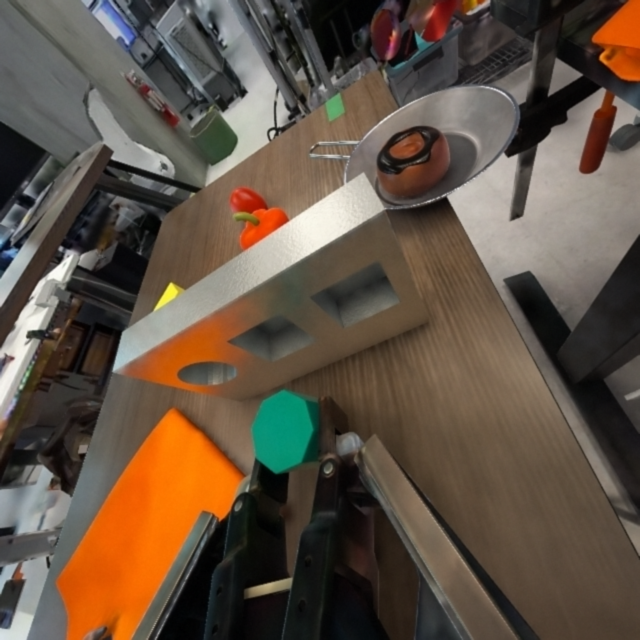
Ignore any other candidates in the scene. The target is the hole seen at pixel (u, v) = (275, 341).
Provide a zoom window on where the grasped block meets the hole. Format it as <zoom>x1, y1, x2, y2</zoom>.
<zoom>180, 300, 430, 550</zoom>
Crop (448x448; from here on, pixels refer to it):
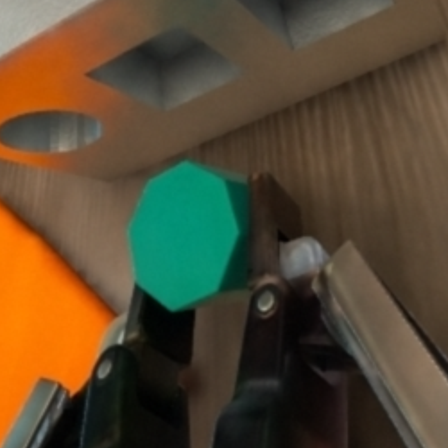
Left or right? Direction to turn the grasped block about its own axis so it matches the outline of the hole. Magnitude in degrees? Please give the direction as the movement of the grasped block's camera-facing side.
2° right
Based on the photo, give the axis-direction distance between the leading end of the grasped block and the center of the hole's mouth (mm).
31
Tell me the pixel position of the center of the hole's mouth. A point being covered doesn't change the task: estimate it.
(170, 73)
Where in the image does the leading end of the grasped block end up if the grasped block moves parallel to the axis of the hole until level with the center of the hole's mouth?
(192, 97)
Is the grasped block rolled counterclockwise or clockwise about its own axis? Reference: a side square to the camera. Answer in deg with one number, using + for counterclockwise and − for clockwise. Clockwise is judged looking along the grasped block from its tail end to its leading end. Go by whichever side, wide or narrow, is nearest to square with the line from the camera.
31
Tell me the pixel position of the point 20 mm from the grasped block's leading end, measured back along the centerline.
(220, 239)
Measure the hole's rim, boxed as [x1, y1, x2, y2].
[82, 23, 247, 111]
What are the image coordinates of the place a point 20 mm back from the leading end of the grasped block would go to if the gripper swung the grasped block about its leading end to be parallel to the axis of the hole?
(214, 241)
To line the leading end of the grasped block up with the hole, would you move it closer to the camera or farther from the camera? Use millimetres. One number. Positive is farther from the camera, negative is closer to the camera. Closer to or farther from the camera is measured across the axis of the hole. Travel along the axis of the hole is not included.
-20
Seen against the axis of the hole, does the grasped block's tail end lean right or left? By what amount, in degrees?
6° right
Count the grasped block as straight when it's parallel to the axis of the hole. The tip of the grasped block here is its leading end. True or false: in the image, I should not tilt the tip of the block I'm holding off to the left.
True
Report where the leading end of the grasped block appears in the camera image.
(204, 178)
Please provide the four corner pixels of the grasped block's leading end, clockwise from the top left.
(143, 182), (189, 157), (256, 175), (216, 195)
